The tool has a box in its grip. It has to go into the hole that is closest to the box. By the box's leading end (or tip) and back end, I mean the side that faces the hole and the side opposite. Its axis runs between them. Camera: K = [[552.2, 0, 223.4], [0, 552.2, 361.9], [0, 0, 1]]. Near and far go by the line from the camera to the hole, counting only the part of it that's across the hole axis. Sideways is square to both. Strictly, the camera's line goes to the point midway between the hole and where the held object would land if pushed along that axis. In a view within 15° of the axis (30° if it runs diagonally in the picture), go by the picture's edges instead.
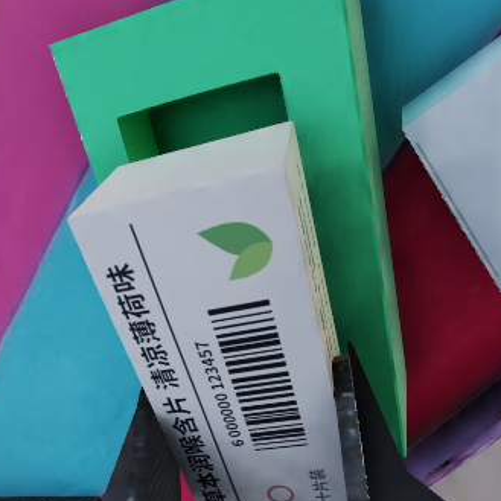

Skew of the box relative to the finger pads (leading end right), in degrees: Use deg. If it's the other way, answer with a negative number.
2
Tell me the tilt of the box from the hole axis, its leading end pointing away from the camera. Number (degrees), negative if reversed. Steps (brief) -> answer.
Leading end at (252, 317)
20 mm back along its center line: (240, 373)
If it were straight, that would be at (227, 363)
The difference has a component of 2.4 px farther from the camera
At about 4.5 px/mm, that's 2.4 / 4.5 = 0.5 mm
Its back end leans asin(0.5 / 20) = 1° that way, so its leading end points closer to the camera
Final answer: -1
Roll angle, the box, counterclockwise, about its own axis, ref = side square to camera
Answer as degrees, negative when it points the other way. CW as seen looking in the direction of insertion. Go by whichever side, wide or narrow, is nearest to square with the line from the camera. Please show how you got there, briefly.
Across its leading end, its midline runs from (179, 329) to (330, 303)
Square to the camera, that would run from (175, 301) to (329, 332)
So it's rolled about 24° counterclockwise
Final answer: 24
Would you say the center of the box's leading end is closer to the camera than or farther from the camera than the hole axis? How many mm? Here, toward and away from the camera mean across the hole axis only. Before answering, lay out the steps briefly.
Leading end at (252, 317), hole at (238, 277)
Gap along the axis ≈ 6.5 mm
Pushed straight in, it lands at (258, 304)
Its miss has a component of 12.6 px farther from the camera
Scale that way ≈ 4.08 px/mm
Offset = 12.6 / 4.08 = 3.1 mm
Final answer: Farther, 3.1 mm
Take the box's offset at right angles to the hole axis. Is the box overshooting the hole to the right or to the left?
right
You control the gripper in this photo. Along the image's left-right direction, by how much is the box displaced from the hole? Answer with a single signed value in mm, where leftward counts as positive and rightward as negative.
-7.0 mm
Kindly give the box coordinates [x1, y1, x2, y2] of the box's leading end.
[116, 118, 356, 447]
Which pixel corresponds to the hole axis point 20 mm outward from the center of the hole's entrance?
(212, 316)
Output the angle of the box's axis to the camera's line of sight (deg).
32°
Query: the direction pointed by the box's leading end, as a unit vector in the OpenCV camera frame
[0.15, -0.59, 0.80]
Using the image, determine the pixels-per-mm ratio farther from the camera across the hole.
4.1
